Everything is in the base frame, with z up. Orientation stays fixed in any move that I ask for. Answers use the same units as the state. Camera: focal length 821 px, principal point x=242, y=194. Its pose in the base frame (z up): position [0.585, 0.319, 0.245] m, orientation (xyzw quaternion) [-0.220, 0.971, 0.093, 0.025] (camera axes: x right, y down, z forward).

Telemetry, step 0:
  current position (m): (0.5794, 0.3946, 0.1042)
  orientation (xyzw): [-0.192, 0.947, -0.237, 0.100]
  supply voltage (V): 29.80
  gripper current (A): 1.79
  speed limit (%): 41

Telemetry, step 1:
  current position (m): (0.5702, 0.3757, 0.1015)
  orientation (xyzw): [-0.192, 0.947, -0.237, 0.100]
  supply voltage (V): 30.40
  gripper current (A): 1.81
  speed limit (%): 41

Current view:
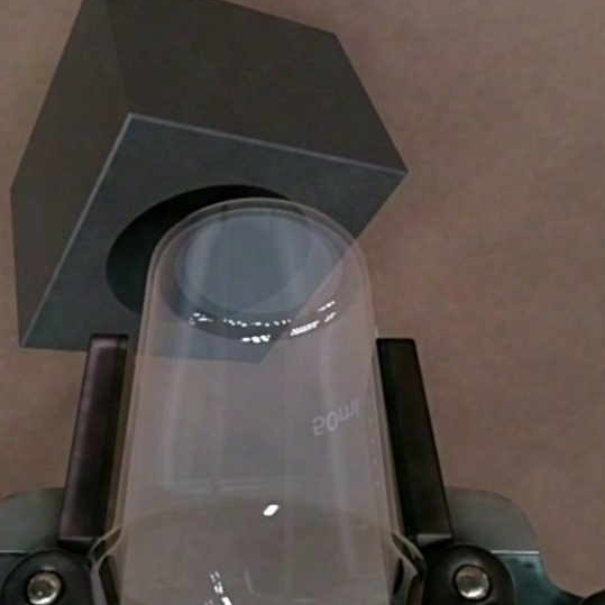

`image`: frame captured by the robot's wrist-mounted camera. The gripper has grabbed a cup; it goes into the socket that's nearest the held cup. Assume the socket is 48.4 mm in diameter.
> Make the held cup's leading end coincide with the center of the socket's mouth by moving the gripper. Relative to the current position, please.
(0.0094, 0.0096, -0.0225)
